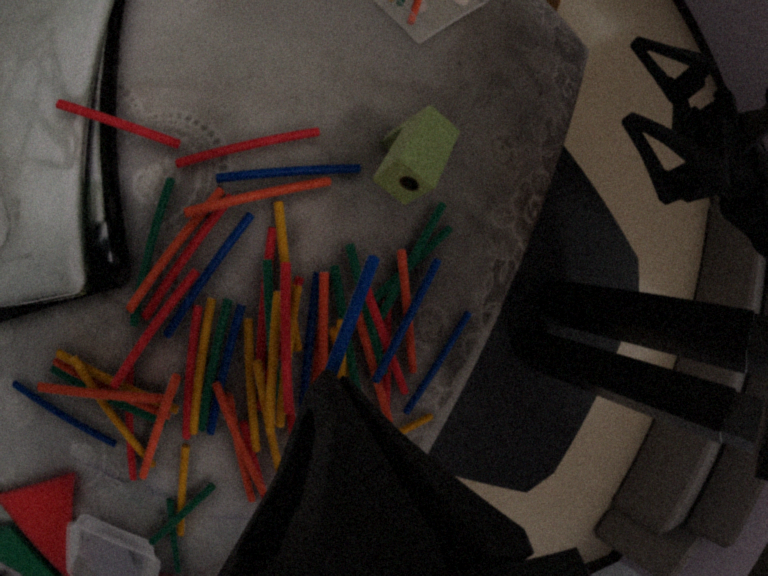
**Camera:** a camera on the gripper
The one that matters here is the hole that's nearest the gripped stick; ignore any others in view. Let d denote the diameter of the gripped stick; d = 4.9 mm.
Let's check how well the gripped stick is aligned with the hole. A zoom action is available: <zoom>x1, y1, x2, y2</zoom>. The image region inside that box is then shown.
<zoom>260, 170, 490, 400</zoom>
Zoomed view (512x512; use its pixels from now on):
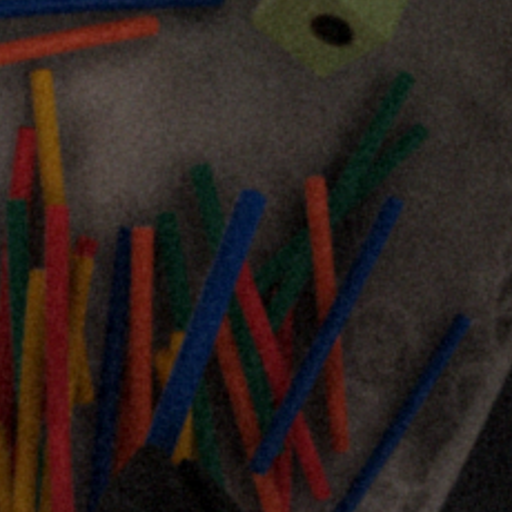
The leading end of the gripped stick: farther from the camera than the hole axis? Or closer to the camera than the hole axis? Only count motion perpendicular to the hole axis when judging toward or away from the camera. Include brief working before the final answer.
Leading end at x=254, y=194, hole at x=332, y=30
Gap along the axis ≈ 31.5 mm
Pushed straight in, it lands at x=320, y=59
Its miss has a component of 30.8 px farther from the camera
Scale that way ≈ 3.24 px/mm
Offset = 30.8 / 3.24 = 9.5 mm
So: farther
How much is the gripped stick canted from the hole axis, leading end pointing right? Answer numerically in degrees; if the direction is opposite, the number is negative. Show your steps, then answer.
Leading end at x=254, y=194
30 mm back along its center line: x=192, y=358
If it were straight, that would be at x=178, y=351
The difference has a component of 15.2 px right
At about 6.32 px/mm, that's 15.2 / 6.32 = 2.4 mm
Its tail end leans asin(2.4 / 30) = 5° that way, so its leading end points left
So: -5
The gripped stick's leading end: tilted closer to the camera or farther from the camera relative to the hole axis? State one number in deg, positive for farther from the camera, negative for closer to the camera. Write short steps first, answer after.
Leading end at x=254, y=194
30 mm back along its center line: x=192, y=358
If it were straight, that would be at x=178, y=351
The difference has a component of 1.5 px farther from the camera
At about 1.29 px/mm, that's 1.5 / 1.29 = 1.2 mm
Its tail end leans asin(1.2 / 30) = 2° that way, so its leading end points closer to the camera
So: -2
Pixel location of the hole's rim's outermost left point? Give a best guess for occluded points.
x=313, y=21
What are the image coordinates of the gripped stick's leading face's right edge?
x=267, y=199
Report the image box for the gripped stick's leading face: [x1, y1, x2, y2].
[240, 187, 267, 201]
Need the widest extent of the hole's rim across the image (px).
42
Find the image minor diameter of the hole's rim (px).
26
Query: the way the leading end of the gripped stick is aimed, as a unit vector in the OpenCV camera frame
[0.32, -0.89, 0.31]
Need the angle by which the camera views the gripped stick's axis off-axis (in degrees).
68
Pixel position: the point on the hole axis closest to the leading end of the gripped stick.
x=263, y=171
